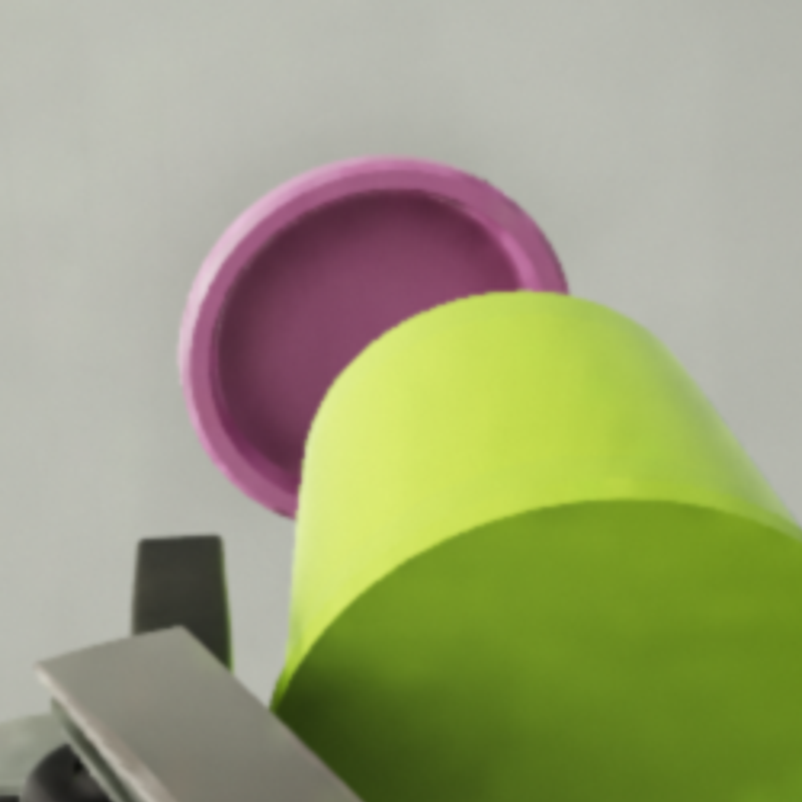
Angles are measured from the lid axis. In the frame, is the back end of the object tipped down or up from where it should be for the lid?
down
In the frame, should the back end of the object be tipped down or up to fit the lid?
up
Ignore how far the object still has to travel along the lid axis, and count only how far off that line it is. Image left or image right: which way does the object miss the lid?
Image left
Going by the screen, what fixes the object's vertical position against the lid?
Bring it lower
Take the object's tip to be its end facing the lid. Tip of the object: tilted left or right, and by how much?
Right by 4°
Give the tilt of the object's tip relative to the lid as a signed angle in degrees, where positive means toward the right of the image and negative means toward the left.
+4°
